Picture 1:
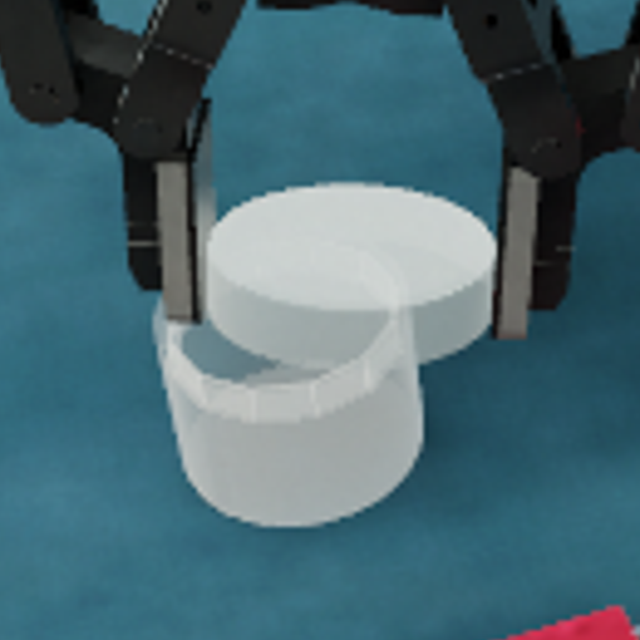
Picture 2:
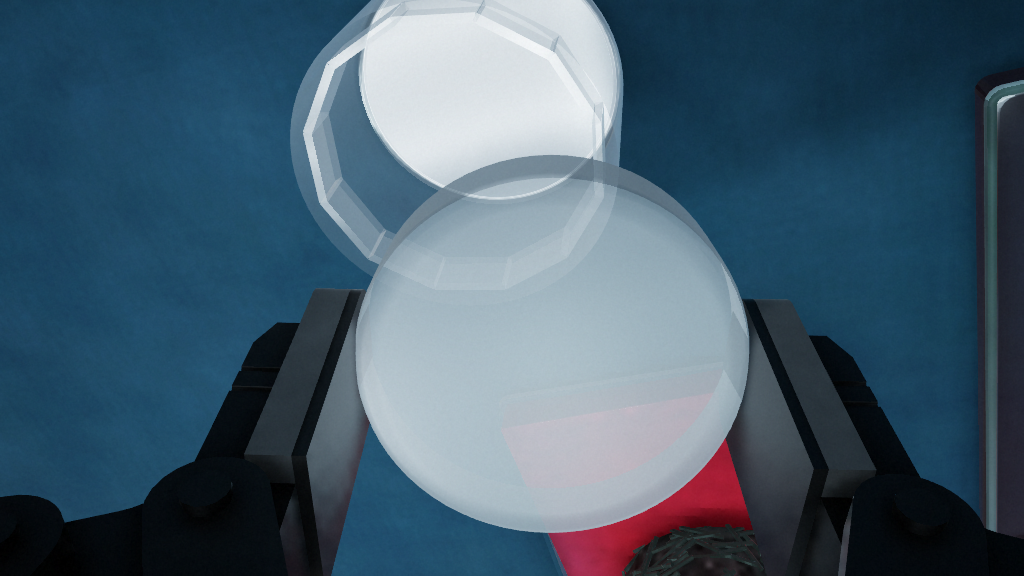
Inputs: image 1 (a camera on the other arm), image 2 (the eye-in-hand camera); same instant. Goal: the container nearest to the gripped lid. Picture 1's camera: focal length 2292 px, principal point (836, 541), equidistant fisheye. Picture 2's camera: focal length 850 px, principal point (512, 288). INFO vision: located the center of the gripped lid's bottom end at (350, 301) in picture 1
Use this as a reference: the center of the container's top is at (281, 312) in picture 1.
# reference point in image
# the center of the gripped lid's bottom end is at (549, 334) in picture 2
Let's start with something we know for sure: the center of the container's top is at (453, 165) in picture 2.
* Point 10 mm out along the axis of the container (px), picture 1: (275, 273)
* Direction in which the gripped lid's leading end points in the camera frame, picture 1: [-0.12, 0.84, 0.53]
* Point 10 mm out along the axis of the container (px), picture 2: (441, 195)
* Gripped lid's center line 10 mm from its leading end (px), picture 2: (550, 363)
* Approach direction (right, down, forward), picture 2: [0.13, -0.55, 0.83]
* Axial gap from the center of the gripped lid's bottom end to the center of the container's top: 17 mm
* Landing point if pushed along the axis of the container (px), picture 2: (558, 273)
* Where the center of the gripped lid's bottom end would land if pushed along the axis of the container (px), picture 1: (360, 369)

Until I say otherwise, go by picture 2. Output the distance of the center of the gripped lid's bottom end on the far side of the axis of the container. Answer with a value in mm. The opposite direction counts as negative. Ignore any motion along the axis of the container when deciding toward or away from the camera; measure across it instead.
14

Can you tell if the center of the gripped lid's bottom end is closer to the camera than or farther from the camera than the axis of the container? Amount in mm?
Farther, 14 mm

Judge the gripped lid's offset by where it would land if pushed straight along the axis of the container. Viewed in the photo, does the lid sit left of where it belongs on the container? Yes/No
No

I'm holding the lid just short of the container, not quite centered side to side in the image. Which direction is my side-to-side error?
Rightward.

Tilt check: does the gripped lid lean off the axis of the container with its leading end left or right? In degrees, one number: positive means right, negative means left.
-3

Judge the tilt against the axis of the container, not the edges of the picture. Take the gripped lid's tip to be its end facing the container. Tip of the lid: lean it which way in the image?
Right

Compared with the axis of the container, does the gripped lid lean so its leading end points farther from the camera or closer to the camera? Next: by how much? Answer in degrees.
Farther, 14°

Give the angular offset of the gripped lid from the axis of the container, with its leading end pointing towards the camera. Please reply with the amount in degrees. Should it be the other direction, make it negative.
-14

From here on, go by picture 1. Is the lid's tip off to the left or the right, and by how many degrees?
The left, 8°

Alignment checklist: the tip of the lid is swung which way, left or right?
left
